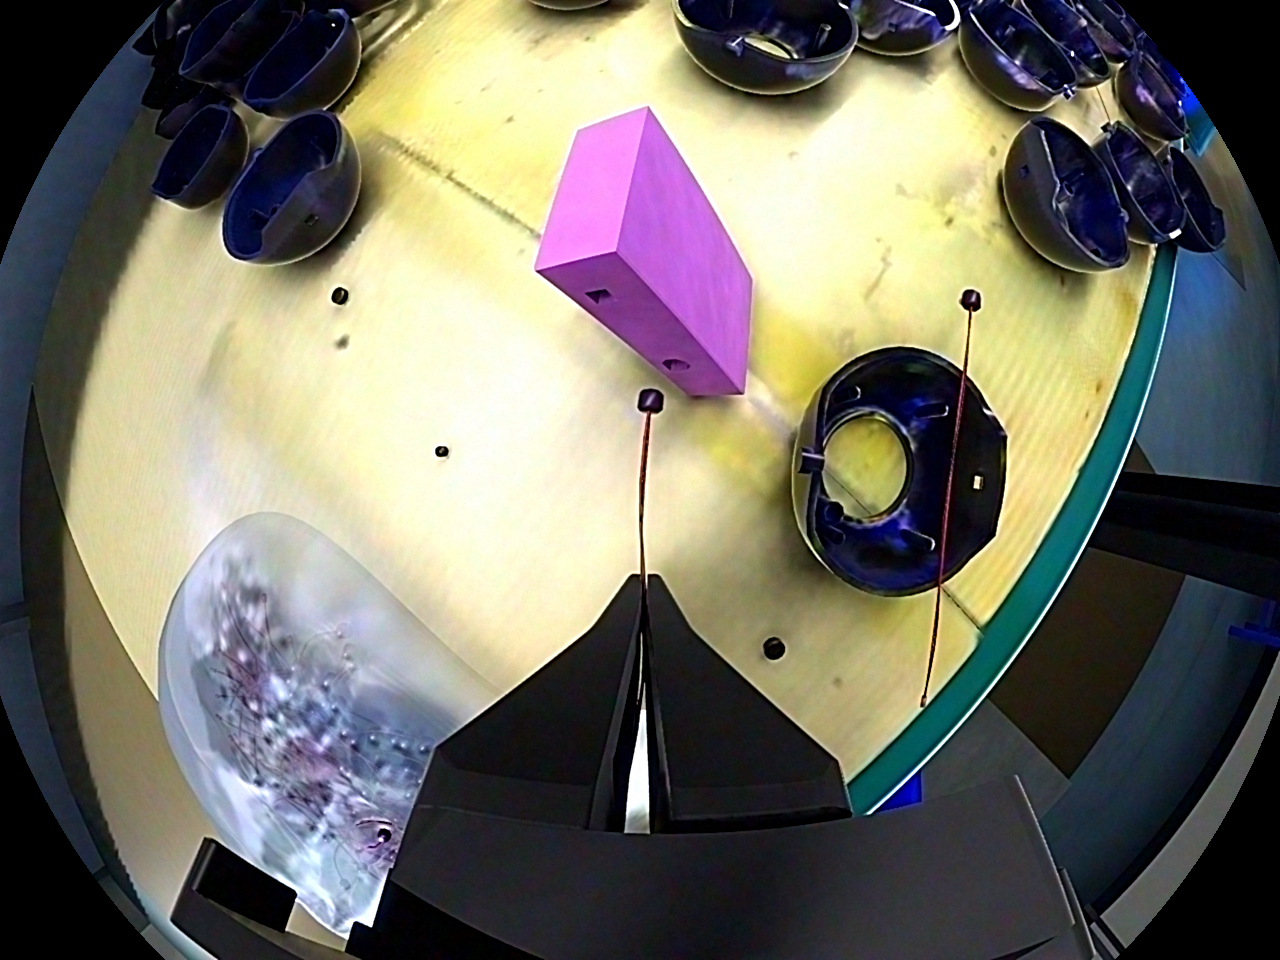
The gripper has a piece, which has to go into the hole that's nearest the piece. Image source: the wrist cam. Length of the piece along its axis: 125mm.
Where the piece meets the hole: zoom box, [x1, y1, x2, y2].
[550, 300, 750, 500]
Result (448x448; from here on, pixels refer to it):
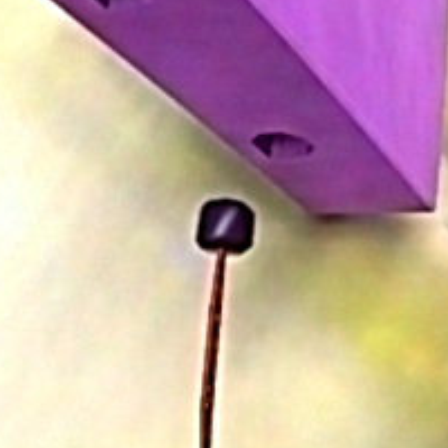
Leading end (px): [226, 205]
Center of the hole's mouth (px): [284, 146]
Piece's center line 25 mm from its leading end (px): [208, 434]
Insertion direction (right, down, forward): [0.14, -0.98, 0.12]
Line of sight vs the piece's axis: 71.6 degrees
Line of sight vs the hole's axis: 68.4 degrees
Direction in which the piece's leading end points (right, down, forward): [0.08, -0.99, 0.13]
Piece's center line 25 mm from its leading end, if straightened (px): [194, 432]
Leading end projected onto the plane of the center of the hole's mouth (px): [235, 145]
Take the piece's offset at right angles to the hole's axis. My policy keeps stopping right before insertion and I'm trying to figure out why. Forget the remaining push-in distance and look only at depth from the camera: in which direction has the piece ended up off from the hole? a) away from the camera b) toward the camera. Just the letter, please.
a
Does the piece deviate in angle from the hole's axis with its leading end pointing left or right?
Left
